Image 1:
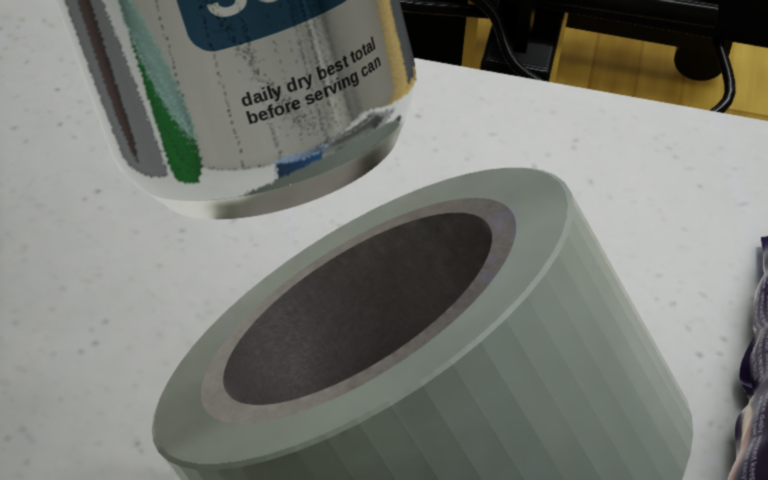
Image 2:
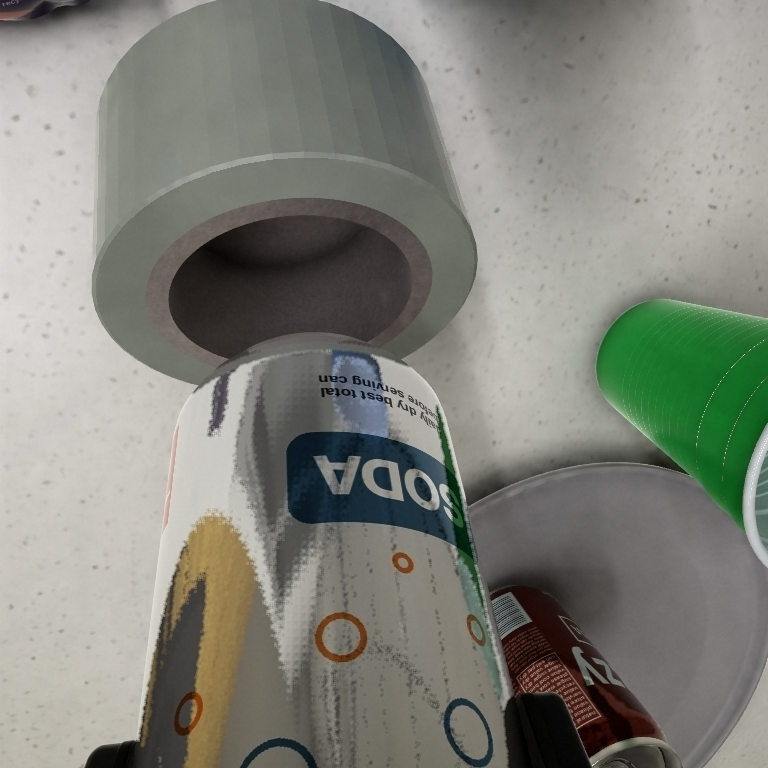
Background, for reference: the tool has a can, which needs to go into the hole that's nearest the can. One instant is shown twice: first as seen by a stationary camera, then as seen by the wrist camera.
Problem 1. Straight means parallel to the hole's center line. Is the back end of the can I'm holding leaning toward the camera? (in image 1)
Yes.

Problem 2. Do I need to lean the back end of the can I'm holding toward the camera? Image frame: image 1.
No.

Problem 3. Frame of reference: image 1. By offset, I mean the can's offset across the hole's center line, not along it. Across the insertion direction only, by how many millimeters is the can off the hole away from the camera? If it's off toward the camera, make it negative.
-3 mm

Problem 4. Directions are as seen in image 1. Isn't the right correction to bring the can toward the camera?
No

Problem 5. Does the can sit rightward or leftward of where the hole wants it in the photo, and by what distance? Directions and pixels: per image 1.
Rightward, 3 mm

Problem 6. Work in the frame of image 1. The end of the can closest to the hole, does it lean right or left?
It leans left.

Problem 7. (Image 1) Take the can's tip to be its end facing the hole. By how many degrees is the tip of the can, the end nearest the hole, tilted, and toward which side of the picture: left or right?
14° to the left
